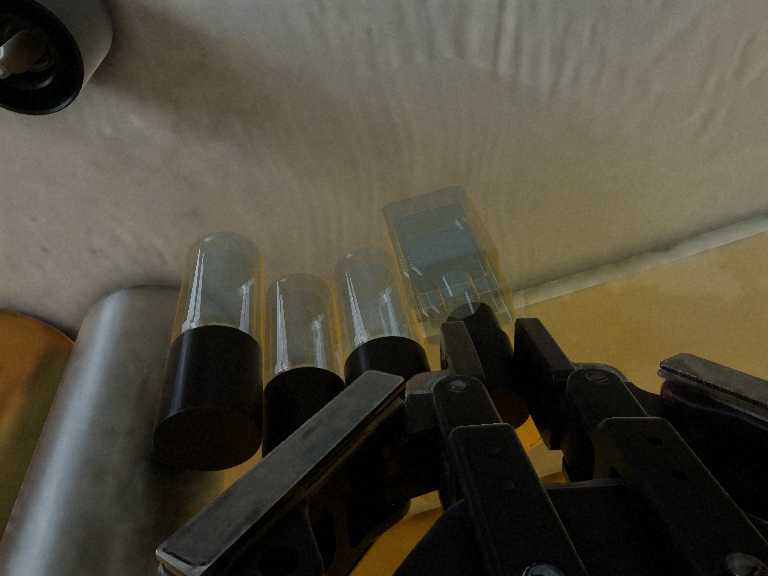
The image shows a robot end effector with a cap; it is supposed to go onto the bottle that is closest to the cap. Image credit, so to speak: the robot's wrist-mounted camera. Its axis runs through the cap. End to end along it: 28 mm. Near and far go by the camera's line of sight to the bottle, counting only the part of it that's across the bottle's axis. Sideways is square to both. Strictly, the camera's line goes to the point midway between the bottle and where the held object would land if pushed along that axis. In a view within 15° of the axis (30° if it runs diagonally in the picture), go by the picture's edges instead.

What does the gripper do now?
Tilt the cap's rear end 5° right and 4° away from the camera, pivoting on its leading end. Shift the cap 3.0 mm toward the camera. Then guide it straight on.
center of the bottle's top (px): (462, 304)
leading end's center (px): (480, 348)
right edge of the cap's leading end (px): (509, 339)
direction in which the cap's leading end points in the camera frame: [-0.04, -0.61, 0.79]
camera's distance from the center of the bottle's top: 19.7 cm
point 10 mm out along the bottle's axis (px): (470, 324)
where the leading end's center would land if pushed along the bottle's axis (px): (465, 310)
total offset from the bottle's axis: 3.0 mm
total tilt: 7°
